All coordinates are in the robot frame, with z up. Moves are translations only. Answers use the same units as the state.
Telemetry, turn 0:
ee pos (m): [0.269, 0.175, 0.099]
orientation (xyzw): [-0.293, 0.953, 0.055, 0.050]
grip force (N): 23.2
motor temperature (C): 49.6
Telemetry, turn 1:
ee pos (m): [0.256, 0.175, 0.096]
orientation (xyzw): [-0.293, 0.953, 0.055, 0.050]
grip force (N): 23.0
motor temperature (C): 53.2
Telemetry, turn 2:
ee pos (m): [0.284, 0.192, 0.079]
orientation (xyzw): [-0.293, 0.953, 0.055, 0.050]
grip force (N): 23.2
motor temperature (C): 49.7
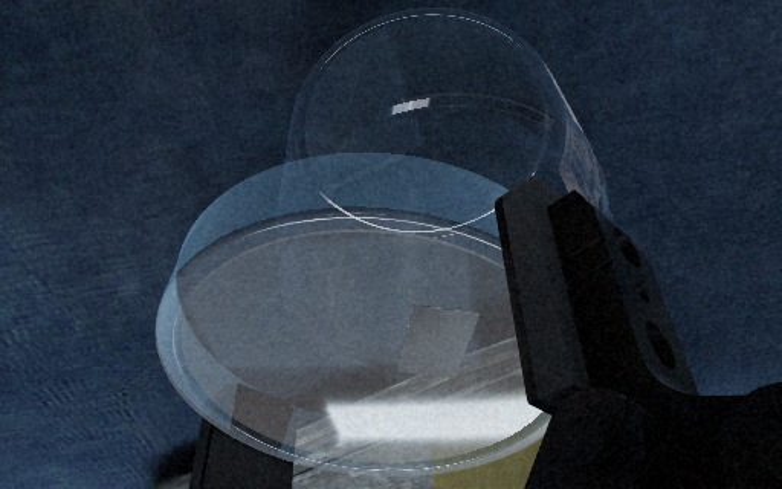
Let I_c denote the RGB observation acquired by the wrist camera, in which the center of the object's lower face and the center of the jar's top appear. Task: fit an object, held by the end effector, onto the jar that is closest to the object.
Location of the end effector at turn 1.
[0.256, 0.175, 0.096]

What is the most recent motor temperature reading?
49.7 C

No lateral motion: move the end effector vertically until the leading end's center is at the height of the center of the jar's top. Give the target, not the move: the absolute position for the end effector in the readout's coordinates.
[0.284, 0.192, 0.064]
